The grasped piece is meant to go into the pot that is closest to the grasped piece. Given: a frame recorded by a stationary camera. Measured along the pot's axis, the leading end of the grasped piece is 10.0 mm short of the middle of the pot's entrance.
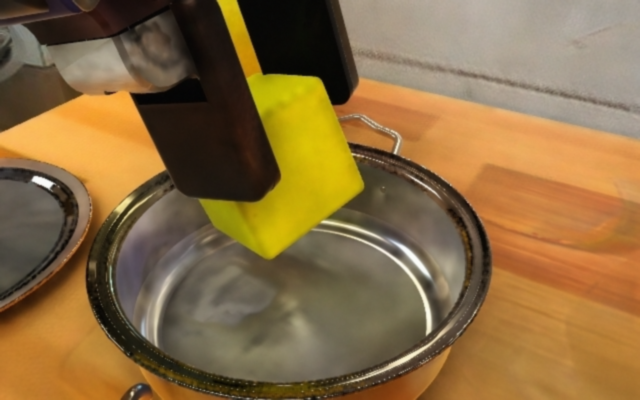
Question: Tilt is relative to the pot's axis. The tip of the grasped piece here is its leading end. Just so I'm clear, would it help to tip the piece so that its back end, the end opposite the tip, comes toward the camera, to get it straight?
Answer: Yes
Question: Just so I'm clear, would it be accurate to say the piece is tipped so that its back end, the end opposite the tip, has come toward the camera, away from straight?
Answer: No
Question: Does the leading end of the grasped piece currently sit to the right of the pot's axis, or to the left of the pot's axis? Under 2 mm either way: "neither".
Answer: neither
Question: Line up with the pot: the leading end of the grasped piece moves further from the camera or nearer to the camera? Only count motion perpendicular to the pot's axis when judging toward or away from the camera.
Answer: further
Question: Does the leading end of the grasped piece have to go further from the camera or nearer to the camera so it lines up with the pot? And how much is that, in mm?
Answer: further, 4.0 mm
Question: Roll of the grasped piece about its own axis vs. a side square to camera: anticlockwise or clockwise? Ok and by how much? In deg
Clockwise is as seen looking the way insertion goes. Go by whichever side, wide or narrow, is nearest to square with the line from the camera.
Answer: anticlockwise, 20 deg
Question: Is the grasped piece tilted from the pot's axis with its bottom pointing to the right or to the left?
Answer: right
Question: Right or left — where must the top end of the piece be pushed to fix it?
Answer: It must be pushed to the right.
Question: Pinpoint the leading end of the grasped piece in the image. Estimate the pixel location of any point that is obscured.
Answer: (288, 210)
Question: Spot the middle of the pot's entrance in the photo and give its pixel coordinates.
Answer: (291, 232)
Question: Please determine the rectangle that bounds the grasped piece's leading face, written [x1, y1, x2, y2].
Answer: [214, 168, 368, 264]
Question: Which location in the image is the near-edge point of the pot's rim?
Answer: (299, 392)
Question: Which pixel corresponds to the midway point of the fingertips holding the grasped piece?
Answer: (285, 142)
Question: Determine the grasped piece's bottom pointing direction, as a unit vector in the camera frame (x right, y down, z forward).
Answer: [0.37, 0.81, 0.46]
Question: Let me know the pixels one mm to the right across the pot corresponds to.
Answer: 3.9
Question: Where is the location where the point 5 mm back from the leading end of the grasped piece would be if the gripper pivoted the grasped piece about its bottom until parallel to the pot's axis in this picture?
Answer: (287, 193)
